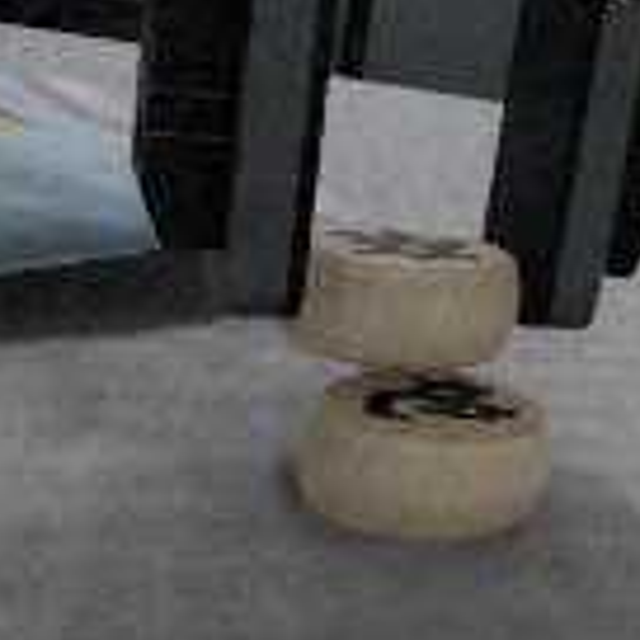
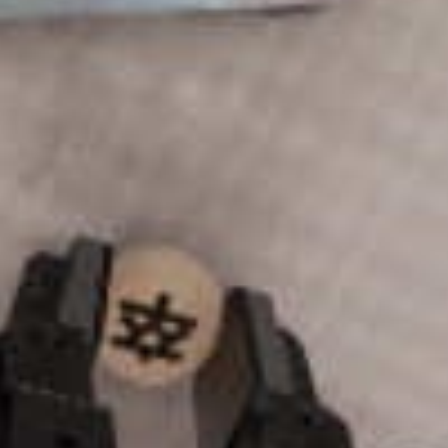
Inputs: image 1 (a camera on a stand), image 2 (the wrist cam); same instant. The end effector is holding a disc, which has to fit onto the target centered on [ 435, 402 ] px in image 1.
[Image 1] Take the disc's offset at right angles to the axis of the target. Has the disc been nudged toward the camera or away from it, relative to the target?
Away from it

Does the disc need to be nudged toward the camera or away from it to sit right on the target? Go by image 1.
Toward it

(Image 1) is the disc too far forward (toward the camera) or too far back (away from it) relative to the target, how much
too far back, 8 mm

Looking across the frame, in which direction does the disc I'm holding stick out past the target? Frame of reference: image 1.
To the left.

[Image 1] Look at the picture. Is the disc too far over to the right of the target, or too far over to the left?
left
